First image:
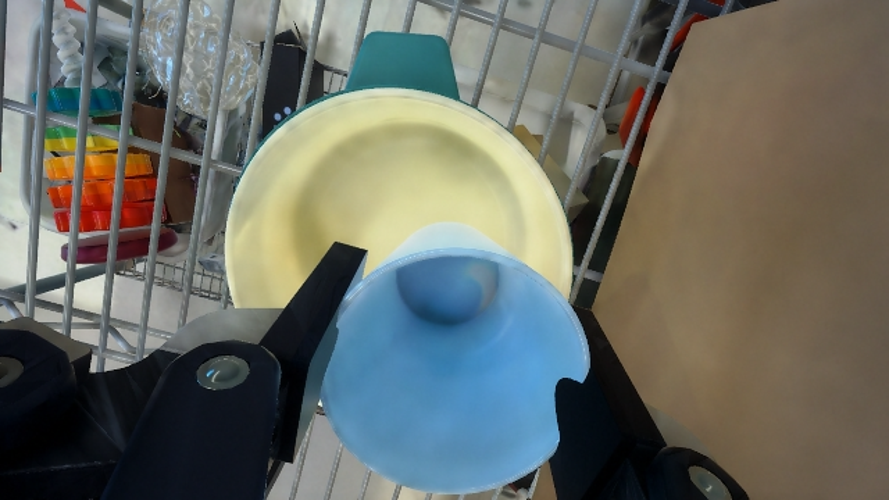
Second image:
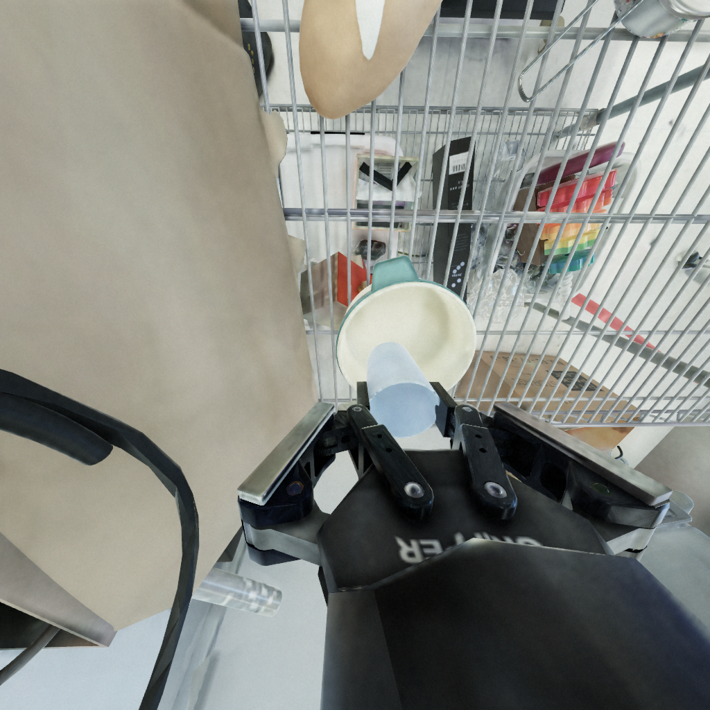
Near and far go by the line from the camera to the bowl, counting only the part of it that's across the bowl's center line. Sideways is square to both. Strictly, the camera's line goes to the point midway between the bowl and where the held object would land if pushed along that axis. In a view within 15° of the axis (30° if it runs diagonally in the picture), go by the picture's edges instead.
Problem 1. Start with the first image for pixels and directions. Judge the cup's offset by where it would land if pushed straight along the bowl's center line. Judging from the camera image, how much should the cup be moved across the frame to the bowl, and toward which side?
17 mm toward the left

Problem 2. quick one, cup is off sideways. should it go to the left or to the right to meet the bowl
to the left

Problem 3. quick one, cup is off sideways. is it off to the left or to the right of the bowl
to the right

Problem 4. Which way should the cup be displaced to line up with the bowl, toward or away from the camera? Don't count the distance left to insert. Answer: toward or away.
away

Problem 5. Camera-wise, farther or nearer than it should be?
Nearer
